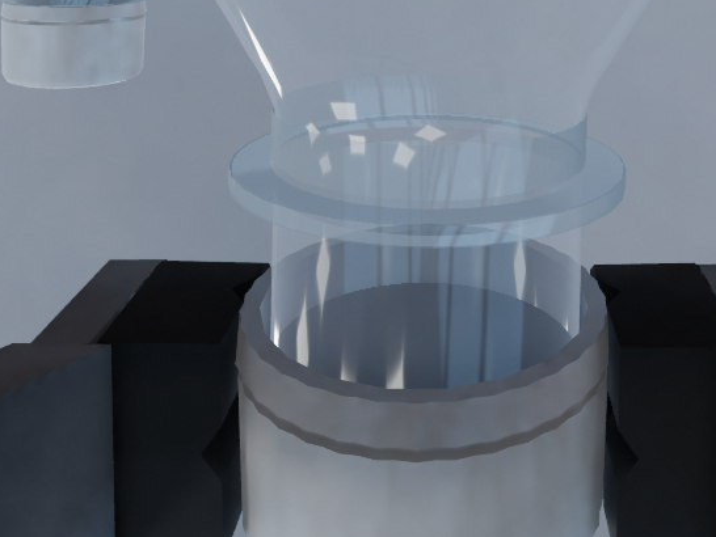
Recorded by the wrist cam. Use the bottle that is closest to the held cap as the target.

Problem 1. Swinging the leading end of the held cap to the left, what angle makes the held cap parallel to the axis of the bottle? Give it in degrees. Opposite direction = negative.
-1
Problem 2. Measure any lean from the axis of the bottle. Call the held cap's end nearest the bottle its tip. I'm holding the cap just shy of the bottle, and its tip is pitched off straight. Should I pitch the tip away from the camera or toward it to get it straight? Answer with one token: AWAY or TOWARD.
AWAY
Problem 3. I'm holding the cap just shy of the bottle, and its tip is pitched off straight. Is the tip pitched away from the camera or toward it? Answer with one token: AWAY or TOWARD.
TOWARD
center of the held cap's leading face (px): (425, 294)
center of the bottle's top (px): (429, 179)
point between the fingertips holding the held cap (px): (431, 327)
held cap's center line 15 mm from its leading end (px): (424, 463)
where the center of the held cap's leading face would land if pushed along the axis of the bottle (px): (428, 180)
